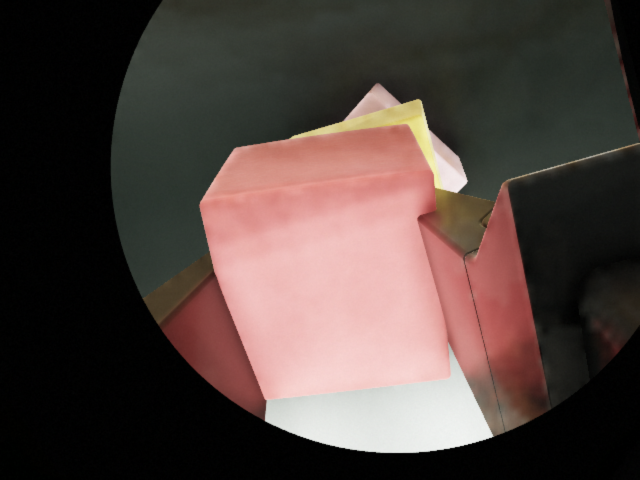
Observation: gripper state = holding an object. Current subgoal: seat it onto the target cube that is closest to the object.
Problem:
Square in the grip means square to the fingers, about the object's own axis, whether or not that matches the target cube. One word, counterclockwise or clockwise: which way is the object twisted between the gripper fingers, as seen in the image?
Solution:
clockwise
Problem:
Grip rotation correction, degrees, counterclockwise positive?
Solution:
+9°
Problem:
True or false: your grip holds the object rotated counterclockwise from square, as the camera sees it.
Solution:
False
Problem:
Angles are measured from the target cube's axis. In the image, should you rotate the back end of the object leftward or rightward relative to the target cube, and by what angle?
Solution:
Leftward, 8°
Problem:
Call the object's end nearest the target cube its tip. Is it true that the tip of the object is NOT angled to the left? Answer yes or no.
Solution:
no
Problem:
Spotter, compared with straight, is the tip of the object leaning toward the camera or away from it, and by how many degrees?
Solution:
Toward the camera, 2°
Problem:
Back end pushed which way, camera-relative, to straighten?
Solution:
Toward the camera.
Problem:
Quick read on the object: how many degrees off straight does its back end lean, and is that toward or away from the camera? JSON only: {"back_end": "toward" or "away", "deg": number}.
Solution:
{"back_end": "away", "deg": 2}
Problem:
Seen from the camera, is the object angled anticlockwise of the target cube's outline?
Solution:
No
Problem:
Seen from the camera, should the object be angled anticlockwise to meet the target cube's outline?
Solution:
Yes
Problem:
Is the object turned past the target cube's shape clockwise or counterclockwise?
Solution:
clockwise
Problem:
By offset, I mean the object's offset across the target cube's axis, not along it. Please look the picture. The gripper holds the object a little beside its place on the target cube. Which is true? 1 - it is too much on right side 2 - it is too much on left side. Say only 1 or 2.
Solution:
2
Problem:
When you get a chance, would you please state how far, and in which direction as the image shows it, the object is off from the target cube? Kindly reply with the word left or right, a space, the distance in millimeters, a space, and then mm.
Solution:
left 6 mm
